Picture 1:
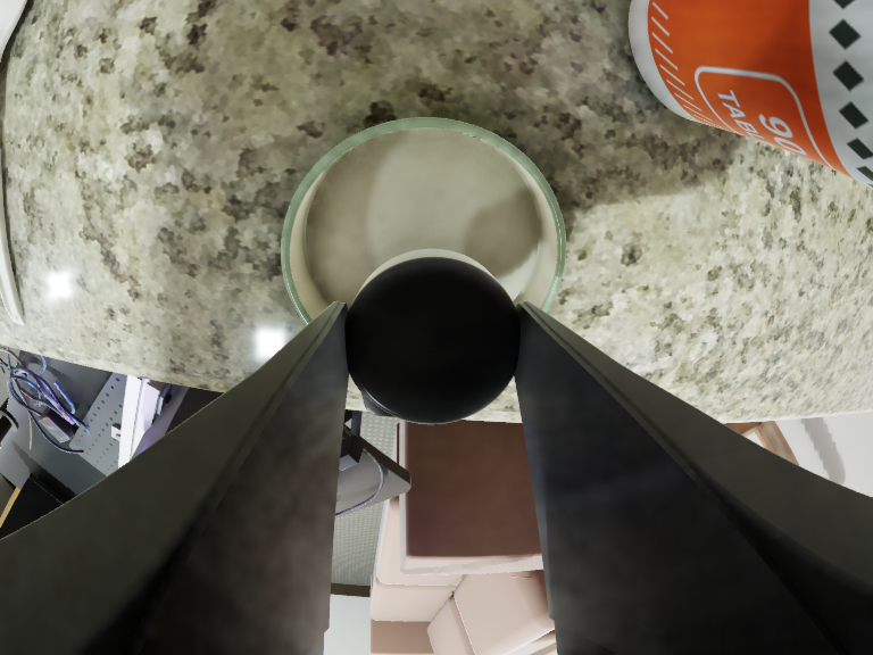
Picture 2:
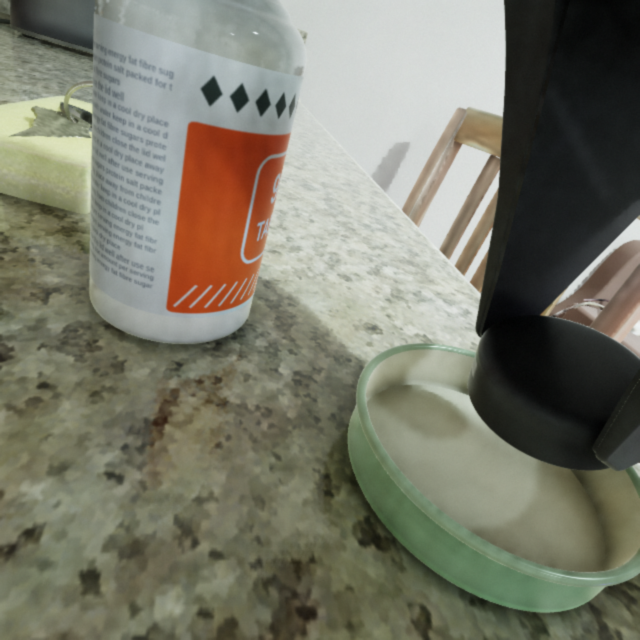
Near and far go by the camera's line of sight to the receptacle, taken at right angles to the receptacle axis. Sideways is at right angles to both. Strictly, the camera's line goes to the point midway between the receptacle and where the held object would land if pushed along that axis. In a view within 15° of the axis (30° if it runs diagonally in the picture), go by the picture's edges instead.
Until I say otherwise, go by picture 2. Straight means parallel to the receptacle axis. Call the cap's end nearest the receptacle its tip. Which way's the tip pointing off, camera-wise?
Away from the camera.
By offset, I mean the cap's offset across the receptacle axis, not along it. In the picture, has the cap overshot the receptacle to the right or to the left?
It has overshot to the right.
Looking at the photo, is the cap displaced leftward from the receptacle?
No
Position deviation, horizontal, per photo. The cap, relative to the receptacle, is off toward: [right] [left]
Right
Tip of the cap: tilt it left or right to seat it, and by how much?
Left by 6°
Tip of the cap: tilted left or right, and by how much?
Right by 6°
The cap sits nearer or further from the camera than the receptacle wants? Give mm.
Further, 12 mm.
